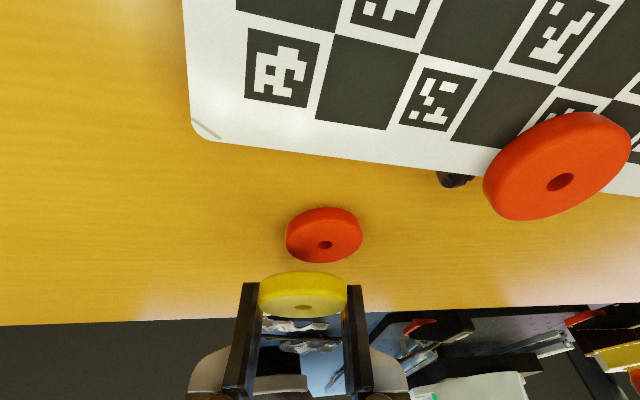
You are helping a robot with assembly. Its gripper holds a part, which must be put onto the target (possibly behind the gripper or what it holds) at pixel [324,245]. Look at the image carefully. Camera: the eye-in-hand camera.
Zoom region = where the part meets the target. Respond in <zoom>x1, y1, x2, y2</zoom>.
<zoom>180, 120, 390, 330</zoom>
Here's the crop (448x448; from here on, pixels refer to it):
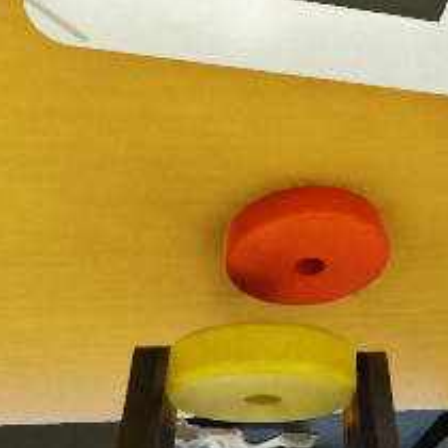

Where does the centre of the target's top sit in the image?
[309, 267]

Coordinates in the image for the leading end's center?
[262, 353]

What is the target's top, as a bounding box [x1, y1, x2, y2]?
[226, 216, 390, 308]

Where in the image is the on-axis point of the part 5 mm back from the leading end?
[262, 378]

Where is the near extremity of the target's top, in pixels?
[307, 217]

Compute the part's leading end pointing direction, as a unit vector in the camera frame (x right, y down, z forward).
[-0.02, -0.82, 0.58]

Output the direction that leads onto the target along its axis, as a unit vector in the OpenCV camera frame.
[-0.09, -0.75, 0.66]

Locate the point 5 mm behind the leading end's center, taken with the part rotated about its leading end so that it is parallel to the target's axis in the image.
[264, 377]

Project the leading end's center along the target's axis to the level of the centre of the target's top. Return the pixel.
[257, 265]

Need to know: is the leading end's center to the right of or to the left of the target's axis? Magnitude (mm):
Left, 11.5 mm

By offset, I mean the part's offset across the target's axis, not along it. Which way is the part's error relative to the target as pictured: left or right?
Left

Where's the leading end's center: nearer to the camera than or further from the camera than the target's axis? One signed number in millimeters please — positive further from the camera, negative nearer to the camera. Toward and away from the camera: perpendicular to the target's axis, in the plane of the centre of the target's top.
-2.9

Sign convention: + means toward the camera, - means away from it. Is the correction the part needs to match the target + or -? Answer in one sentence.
The correction is -.

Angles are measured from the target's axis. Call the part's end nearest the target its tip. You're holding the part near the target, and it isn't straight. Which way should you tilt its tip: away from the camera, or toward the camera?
away

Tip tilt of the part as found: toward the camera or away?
As found, the tip is tilted 6° toward the camera.

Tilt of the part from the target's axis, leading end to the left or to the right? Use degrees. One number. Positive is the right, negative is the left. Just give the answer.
4
